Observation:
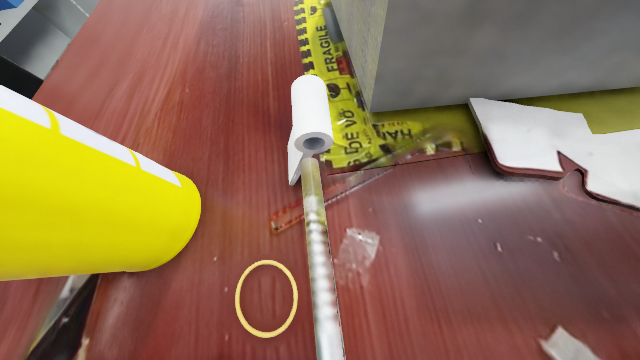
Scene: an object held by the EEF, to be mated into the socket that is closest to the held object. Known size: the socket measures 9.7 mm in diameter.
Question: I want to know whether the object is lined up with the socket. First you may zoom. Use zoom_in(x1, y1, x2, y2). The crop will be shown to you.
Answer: zoom_in(240, 100, 380, 240)
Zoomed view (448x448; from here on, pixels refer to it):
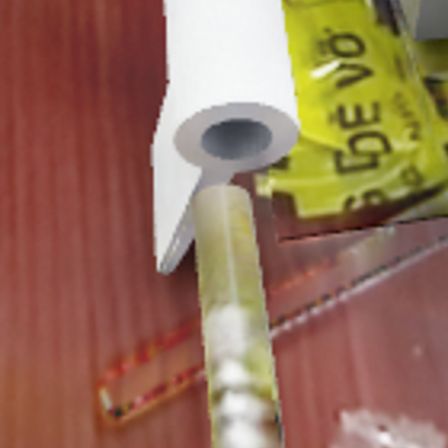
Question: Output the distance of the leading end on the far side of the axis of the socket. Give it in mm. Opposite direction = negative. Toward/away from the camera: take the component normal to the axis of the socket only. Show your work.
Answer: Leading end at (221, 201), socket at (236, 140)
Gap along the axis ≈ 9.1 mm
Pushed straight in, it lands at (216, 140)
Its miss has a component of 1.7 px nearer to the camera
Scale that way ≈ 4.21 px/mm
Offset = 1.7 / 4.21 = 0.4 mm
Answer: -0.4
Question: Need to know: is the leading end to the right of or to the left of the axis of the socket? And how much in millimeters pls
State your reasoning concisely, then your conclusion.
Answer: Leading end at (221, 201), socket at (236, 140)
Gap along the axis ≈ 9.1 mm
Pushed straight in, it lands at (216, 140)
Its miss has a component of 20.3 px to the left
Scale that way ≈ 7.53 px/mm
Offset = 20.3 / 7.53 = 2.7 mm
Answer: left, 2.7 mm
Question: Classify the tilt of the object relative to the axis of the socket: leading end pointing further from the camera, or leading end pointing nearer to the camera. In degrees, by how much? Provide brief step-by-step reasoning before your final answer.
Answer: If it were straight, the object would be seen about 62° from end-on
It's seen about 56° from end-on
Its tail end leans 62 - 56 = 6° nearer to the camera, so its leading end points further from the camera
Answer: further, 6 degrees
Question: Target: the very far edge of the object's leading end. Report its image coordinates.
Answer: (223, 216)
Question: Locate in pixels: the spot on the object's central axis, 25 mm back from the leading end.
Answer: (244, 395)
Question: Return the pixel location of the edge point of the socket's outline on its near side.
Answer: (235, 118)
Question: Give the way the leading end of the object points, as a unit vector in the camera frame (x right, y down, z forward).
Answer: [-0.13, -0.87, 0.47]
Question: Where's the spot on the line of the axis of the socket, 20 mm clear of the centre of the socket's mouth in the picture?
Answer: (250, 281)
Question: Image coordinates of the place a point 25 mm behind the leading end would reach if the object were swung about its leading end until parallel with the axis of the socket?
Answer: (237, 401)
